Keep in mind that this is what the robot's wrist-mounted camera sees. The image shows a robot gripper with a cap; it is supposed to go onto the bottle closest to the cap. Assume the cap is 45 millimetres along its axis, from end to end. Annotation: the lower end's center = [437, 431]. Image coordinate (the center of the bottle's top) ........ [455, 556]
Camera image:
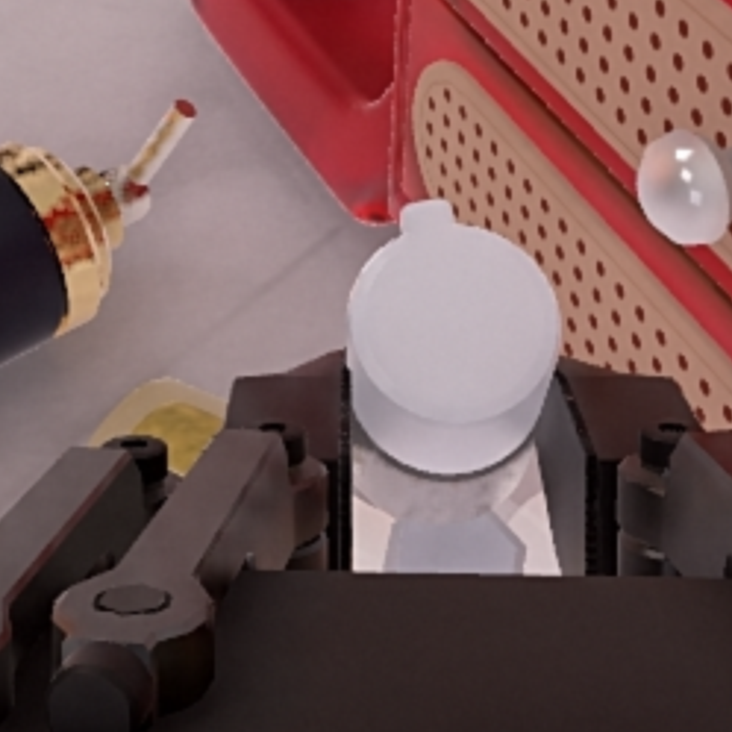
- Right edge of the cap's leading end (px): [532, 441]
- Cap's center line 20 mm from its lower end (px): [444, 386]
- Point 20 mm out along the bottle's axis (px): [464, 454]
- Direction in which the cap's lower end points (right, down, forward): [0.03, 0.49, 0.87]
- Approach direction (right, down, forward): [-0.01, 0.84, 0.54]
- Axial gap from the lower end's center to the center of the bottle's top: 20.3 mm
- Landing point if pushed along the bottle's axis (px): [430, 534]

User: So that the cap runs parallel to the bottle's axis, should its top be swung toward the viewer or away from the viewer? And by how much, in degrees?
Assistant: 28° away

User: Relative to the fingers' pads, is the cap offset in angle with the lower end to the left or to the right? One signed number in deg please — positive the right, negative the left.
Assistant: 0

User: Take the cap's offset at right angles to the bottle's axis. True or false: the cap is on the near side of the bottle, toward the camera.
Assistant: False

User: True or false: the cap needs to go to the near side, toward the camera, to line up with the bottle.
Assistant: True
